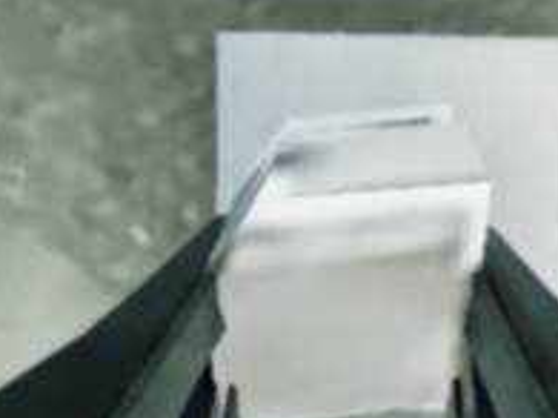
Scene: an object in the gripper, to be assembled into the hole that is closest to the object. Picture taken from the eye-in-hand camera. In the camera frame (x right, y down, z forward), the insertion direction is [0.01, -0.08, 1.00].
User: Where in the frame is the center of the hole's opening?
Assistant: (346, 222)

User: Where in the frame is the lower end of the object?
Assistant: (345, 244)

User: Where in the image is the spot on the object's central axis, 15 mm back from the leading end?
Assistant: (343, 305)

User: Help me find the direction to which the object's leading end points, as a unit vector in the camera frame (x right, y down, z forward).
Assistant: [0.02, -0.29, 0.96]

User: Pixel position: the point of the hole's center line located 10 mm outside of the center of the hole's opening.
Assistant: (345, 237)

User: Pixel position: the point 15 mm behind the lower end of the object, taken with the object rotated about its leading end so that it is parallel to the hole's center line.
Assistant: (344, 281)

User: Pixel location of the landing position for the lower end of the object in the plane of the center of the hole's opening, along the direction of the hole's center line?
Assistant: (347, 194)

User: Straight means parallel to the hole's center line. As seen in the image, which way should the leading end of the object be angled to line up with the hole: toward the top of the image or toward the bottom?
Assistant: bottom

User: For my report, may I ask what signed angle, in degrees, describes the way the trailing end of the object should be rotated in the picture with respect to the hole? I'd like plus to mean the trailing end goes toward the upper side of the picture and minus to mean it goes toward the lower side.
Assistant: +12°

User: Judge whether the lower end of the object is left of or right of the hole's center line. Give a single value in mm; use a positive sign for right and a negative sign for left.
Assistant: 0.3

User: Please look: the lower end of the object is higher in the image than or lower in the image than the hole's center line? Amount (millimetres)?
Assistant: 5.6 mm higher

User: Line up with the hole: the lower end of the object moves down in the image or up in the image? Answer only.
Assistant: down
